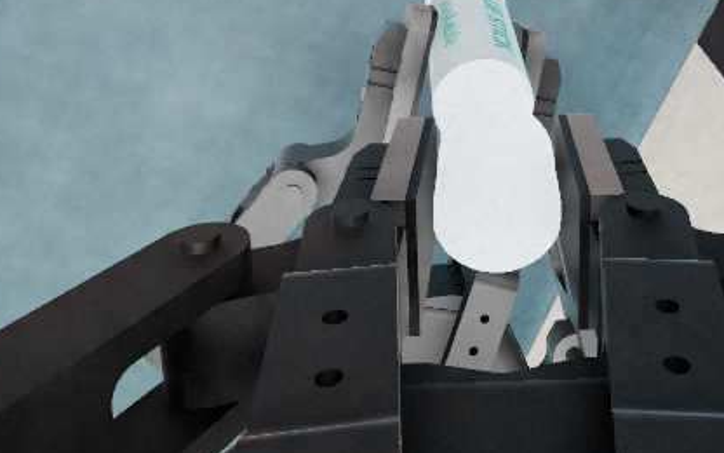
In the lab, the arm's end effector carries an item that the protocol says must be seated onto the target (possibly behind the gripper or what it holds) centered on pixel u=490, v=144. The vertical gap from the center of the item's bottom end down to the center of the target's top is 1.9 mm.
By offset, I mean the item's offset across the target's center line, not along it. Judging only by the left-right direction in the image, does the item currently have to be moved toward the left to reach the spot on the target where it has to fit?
Yes

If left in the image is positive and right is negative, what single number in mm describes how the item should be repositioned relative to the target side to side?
+1 mm

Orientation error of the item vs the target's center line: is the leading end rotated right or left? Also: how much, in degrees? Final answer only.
Right, 4°

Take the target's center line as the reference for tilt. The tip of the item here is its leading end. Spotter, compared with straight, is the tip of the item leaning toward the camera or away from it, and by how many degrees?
Away from the camera, 6°

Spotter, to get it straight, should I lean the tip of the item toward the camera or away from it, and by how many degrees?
Toward the camera, 6°

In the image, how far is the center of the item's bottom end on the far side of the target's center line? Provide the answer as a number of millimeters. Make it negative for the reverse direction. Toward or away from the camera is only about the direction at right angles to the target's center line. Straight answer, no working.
+2

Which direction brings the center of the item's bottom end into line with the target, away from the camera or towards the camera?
Towards
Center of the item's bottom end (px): x=496, y=156
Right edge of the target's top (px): x=538, y=134
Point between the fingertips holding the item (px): x=496, y=179
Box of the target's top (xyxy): [441, 101, 538, 185]
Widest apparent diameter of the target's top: 97 px
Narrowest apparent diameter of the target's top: 83 px
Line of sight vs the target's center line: 32°
